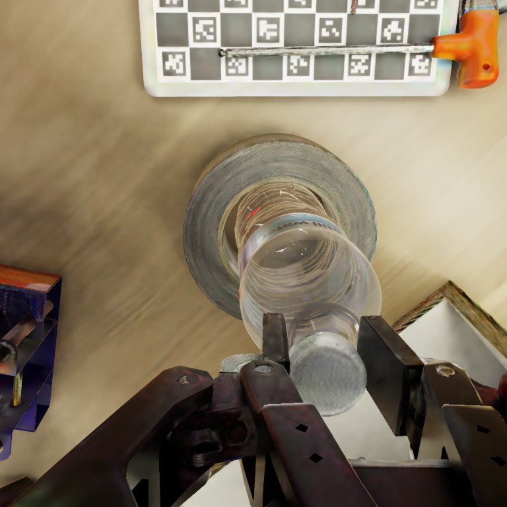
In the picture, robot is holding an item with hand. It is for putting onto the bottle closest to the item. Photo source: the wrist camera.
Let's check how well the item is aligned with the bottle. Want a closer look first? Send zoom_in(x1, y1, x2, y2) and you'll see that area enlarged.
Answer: zoom_in(240, 260, 390, 410)
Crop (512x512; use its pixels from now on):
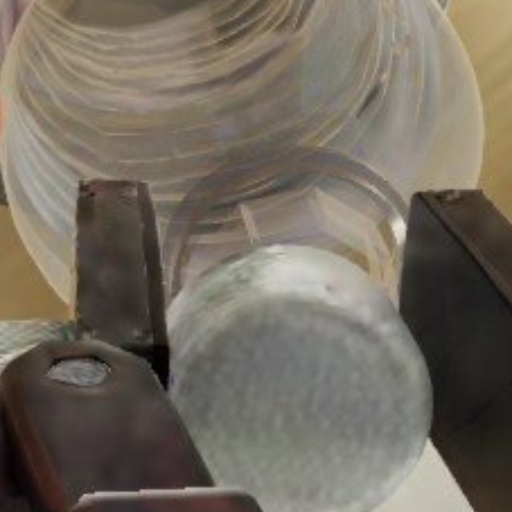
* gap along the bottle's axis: 12 mm
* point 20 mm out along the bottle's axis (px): (341, 416)
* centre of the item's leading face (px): (279, 365)
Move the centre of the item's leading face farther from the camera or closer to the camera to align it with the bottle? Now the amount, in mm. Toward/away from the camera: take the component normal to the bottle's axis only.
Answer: 2 mm farther
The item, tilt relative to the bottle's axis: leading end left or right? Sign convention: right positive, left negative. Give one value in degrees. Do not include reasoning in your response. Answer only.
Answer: -1.6
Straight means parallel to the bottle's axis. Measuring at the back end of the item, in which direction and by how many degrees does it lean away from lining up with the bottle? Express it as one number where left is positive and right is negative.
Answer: -1.6°
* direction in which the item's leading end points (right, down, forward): [-0.06, -0.29, 0.96]
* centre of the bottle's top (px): (303, 309)
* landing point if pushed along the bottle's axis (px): (259, 303)
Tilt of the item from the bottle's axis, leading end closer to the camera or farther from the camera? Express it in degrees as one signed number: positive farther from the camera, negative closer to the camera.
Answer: +1.3
